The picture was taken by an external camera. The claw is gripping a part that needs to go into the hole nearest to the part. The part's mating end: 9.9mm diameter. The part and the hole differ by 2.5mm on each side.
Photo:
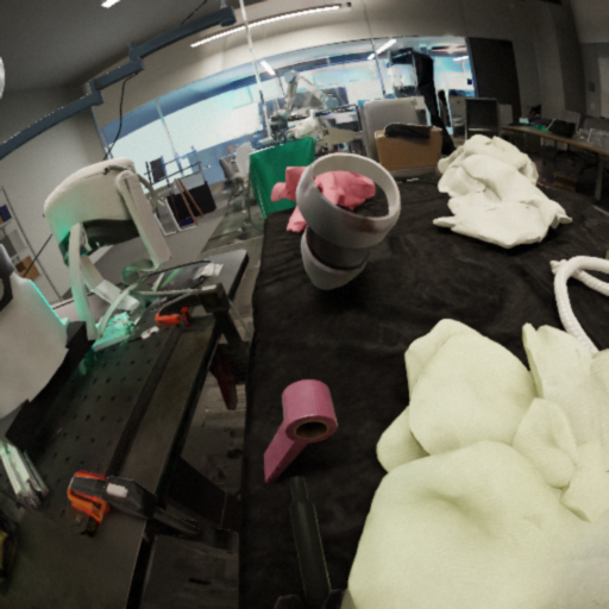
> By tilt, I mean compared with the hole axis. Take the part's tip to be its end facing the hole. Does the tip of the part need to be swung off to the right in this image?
Yes.
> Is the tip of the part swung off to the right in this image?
No.
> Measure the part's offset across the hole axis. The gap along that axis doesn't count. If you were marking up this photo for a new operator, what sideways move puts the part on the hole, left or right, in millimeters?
Right, 9.4 mm
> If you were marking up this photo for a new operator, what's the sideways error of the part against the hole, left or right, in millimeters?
Left, 9.4 mm
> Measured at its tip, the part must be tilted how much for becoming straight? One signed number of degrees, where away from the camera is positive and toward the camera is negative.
+12°
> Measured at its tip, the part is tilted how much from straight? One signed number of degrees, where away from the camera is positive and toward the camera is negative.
-12°
